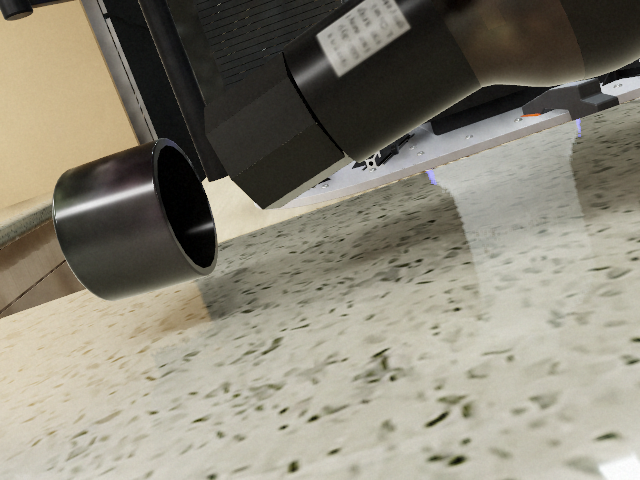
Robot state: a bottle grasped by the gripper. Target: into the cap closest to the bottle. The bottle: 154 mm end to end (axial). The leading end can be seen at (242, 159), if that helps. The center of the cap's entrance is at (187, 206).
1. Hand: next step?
Tilt the bottle's back end 15.6° toward the bottom of the picture and 6.3° to the far side, pivoting on its leading end. Move the bottle 7 mm toward the bottom of the picture. Then push it straight in.
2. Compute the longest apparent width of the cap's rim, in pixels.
129
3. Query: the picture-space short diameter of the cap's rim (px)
42
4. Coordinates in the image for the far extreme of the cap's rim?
(205, 200)
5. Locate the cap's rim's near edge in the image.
(166, 215)
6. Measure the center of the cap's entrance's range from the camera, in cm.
15.6 cm
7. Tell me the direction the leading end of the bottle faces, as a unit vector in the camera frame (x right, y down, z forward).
[-0.82, 0.50, 0.28]
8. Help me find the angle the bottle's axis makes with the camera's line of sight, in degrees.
71.7
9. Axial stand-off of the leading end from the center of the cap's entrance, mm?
16 mm
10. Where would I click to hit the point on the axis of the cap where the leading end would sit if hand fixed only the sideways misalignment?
(252, 187)
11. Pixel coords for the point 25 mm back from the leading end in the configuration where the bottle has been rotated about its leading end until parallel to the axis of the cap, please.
(348, 126)
